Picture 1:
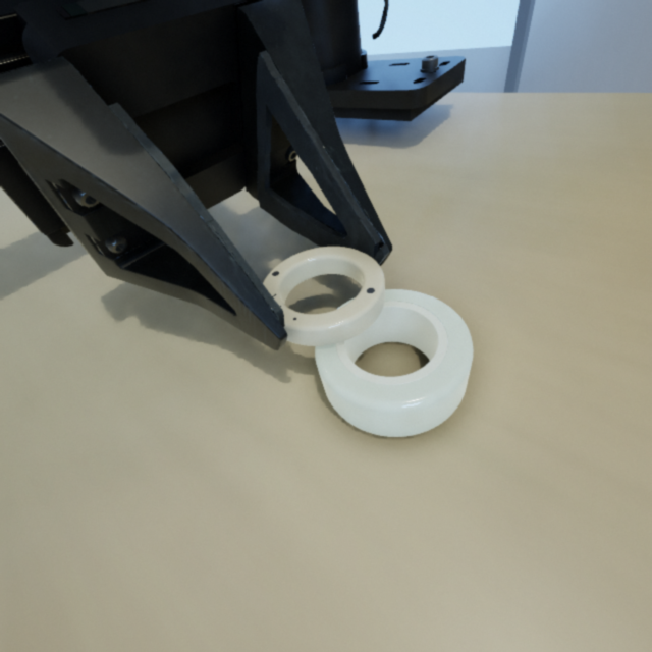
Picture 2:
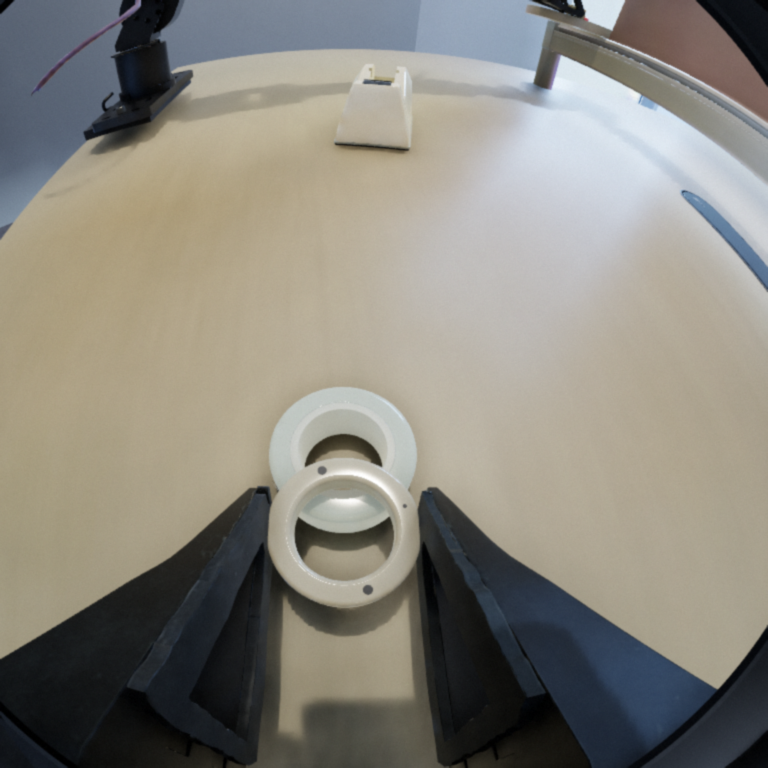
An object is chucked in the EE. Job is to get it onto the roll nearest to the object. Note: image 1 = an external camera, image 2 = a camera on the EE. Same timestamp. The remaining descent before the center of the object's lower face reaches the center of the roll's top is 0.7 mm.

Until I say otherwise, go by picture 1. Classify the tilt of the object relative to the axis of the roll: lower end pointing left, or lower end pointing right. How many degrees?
Left, 1°

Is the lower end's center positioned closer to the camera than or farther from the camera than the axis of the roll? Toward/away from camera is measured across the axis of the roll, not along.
Farther

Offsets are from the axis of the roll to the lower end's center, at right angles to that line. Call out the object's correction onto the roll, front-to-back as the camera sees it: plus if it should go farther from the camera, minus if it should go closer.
-19.0 mm
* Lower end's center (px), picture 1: (324, 301)
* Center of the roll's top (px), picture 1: (390, 338)
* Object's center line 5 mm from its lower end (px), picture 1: (322, 289)
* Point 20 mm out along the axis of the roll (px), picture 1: (387, 284)
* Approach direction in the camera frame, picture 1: [0.17, 0.68, 0.72]
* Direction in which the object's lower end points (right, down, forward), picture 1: [0.16, 0.67, 0.72]
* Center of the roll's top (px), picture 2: (342, 447)
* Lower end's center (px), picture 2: (344, 535)
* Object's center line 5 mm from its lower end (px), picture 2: (343, 531)
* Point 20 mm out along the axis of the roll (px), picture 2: (341, 414)
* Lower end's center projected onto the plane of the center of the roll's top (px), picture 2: (344, 535)
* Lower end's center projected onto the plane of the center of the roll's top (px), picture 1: (325, 302)

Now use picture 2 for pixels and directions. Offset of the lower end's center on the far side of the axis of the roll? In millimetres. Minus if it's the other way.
-25.9

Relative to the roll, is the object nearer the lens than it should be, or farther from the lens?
Nearer
